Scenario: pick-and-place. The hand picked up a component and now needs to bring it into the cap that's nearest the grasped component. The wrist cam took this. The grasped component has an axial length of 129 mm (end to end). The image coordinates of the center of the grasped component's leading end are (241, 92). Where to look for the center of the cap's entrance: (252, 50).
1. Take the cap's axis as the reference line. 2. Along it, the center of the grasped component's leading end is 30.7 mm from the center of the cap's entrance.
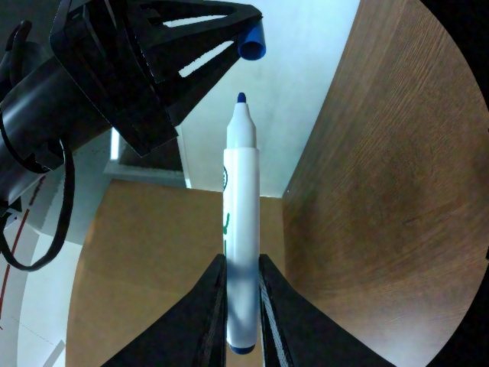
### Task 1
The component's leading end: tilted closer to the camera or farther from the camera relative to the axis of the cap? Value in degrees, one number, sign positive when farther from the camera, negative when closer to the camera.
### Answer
-14.5
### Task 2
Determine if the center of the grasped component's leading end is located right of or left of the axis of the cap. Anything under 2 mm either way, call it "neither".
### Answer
left
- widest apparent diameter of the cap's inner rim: 25 px
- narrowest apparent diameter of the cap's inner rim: 18 px
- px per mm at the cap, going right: 1.9
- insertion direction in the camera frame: [0.00, -0.96, 0.27]
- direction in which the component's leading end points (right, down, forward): [0.00, -1.00, 0.02]
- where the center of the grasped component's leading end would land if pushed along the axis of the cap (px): (242, 51)
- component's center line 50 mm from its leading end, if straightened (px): (240, 200)
